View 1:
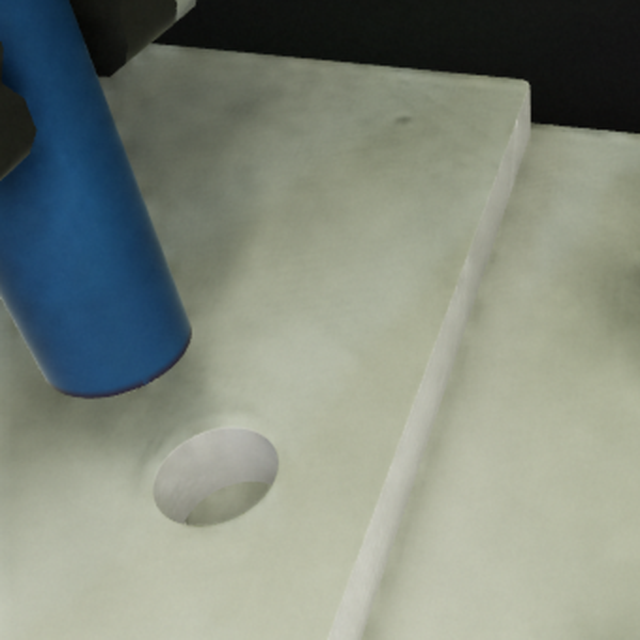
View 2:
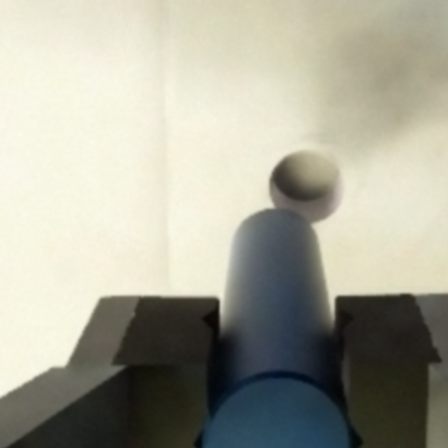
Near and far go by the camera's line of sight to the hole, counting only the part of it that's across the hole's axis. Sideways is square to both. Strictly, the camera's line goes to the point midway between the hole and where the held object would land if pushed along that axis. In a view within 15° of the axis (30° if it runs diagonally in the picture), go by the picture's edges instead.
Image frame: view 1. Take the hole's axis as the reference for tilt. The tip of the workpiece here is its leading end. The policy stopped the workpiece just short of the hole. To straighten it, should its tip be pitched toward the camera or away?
Its tip should be pitched away from the camera.
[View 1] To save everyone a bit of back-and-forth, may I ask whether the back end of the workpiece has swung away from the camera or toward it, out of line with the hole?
Away
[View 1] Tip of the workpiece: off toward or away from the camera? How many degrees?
Toward, 2°
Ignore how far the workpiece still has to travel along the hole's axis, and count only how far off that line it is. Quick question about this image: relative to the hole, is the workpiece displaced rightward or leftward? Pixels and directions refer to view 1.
It's displaced leftward.
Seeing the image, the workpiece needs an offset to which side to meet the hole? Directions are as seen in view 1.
The right
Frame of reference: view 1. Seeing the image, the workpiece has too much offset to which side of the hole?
The left
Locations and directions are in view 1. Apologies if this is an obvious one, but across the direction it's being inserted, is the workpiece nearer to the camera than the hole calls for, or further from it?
nearer
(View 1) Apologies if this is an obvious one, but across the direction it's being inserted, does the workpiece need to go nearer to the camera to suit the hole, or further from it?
further
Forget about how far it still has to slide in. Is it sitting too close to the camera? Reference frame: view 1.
Yes
